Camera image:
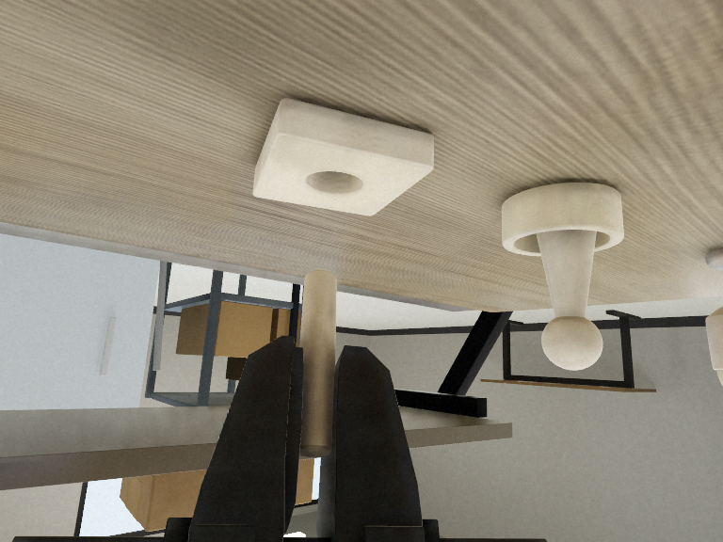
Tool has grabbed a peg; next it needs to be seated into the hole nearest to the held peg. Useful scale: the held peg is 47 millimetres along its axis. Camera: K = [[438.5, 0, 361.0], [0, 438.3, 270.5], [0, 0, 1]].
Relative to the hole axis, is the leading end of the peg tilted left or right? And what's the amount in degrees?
left, 1 degree
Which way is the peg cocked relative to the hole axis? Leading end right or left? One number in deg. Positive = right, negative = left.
-1
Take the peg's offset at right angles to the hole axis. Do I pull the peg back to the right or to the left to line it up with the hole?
right
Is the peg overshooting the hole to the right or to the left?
left
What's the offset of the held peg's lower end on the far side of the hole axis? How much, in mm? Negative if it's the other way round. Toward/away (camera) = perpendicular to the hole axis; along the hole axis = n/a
-4.2
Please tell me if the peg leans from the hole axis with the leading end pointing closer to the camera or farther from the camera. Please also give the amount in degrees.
farther, 25 degrees
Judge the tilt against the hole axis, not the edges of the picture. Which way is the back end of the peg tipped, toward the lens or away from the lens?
Toward the lens
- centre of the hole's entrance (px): (334, 184)
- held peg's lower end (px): (320, 278)
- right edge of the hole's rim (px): (363, 187)
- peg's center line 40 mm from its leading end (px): (314, 422)
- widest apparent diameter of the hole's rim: 58 px
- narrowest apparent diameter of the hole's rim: 23 px
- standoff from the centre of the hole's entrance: 29.8 mm
